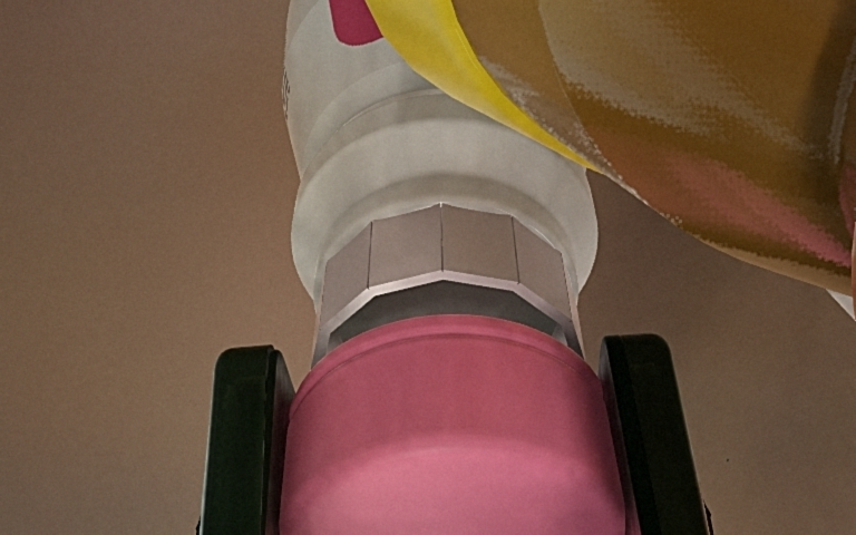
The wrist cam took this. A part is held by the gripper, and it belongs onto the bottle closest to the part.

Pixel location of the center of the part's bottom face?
[449, 426]
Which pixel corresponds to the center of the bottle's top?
[447, 374]
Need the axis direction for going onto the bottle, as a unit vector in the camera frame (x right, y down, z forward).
[0.00, -0.66, 0.75]
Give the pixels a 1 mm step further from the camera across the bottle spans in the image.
5.6
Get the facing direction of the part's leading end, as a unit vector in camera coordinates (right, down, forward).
[-0.01, -0.64, 0.76]
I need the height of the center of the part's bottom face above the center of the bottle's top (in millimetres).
3 mm
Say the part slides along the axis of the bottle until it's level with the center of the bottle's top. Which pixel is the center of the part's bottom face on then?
[448, 405]
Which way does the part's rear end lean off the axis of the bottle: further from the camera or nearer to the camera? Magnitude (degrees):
nearer, 1°
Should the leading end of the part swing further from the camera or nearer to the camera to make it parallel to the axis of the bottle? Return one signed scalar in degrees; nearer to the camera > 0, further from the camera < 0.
1
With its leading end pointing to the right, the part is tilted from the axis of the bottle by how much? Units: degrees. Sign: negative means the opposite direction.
-1
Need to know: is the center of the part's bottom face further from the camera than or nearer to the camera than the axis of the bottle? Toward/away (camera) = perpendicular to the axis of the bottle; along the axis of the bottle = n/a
further
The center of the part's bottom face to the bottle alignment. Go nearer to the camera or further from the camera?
nearer
